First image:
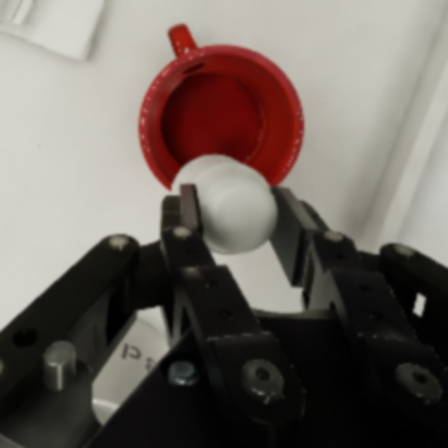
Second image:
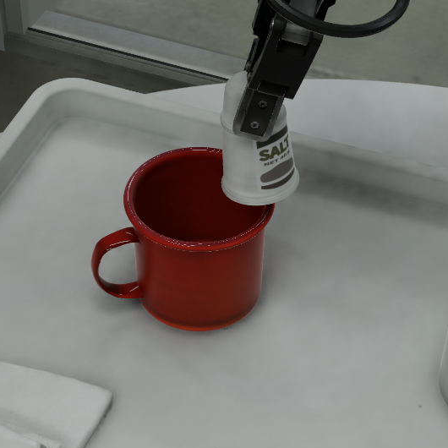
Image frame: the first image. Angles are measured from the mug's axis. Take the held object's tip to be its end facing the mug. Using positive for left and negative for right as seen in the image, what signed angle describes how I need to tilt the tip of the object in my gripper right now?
-5°
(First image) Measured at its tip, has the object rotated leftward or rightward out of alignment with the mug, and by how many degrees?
Leftward, 5°
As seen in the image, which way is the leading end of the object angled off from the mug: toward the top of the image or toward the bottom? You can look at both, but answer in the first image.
bottom
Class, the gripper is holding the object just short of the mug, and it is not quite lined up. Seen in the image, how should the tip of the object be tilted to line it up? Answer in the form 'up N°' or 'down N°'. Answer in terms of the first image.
up 7°
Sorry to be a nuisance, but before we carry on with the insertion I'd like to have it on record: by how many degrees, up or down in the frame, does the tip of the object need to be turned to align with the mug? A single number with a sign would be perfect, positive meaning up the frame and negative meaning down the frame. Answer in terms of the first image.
+7°
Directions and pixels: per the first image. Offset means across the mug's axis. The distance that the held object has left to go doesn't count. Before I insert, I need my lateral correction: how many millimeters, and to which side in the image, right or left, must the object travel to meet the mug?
4.9 mm, right
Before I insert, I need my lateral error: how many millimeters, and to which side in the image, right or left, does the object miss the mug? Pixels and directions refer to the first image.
4.9 mm, left
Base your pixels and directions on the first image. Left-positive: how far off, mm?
4.9 mm
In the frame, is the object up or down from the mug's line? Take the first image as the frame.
It's down from the line in the frame.
